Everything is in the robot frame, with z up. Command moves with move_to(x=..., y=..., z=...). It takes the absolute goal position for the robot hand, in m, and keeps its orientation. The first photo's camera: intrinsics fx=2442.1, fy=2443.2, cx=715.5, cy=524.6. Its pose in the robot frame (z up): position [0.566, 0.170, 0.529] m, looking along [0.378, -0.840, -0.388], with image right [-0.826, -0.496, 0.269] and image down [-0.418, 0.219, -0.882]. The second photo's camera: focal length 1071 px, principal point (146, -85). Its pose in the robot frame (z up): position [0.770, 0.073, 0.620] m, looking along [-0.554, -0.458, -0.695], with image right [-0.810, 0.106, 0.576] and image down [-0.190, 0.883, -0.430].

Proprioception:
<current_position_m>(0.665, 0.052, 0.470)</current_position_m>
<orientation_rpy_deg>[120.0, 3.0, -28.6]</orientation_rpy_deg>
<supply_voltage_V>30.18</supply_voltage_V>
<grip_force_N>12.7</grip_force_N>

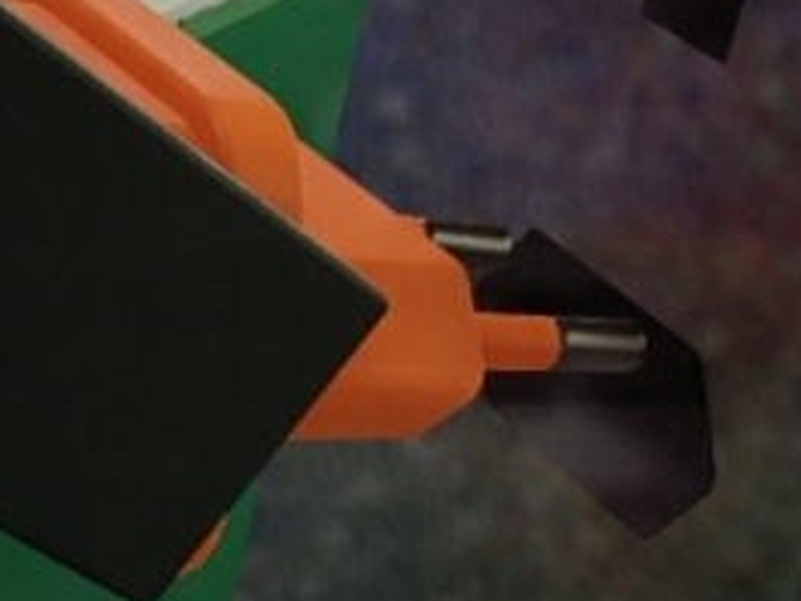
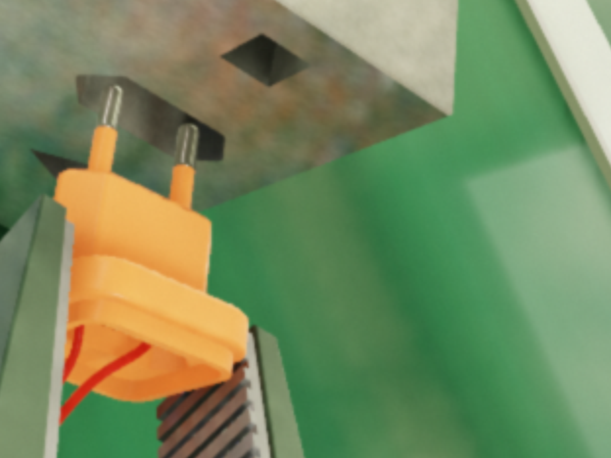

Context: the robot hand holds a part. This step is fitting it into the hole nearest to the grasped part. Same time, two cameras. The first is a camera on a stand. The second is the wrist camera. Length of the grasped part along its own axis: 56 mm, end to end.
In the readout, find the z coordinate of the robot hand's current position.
0.470 m

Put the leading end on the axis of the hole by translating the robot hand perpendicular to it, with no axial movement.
move_to(x=0.662, y=0.053, z=0.464)
